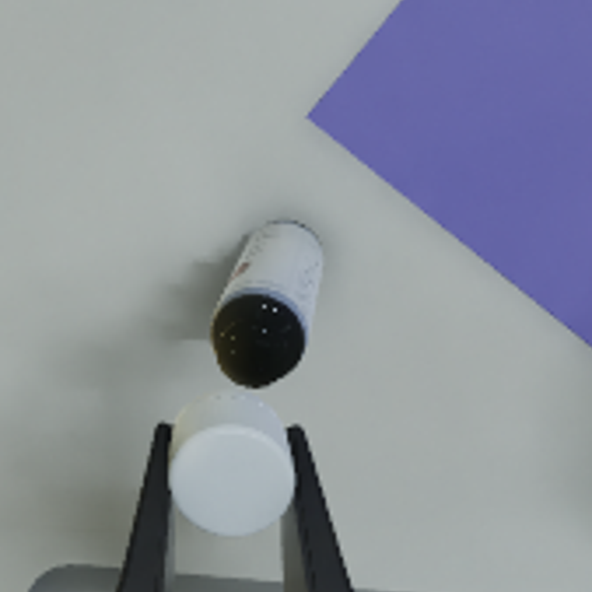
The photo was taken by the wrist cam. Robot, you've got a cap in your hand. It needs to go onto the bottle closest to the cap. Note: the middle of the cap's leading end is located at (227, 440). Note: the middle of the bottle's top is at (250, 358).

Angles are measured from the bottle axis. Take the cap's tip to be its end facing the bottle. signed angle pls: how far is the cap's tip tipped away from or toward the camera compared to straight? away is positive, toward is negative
+9°

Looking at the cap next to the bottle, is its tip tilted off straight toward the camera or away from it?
Its tip is tilted off away from the camera.

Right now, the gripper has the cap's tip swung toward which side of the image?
Left

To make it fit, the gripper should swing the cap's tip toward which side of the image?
Right
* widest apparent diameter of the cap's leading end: 115 px
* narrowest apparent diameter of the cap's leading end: 102 px
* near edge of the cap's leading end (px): (242, 390)
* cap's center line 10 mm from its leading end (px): (230, 472)
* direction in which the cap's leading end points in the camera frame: [0.08, -0.23, 0.97]
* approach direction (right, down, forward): [0.31, -0.31, 0.90]
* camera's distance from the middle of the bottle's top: 16.8 cm
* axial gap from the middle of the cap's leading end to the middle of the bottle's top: 35.1 mm
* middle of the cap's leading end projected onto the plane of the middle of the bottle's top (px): (257, 349)
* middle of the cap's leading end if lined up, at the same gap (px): (219, 450)
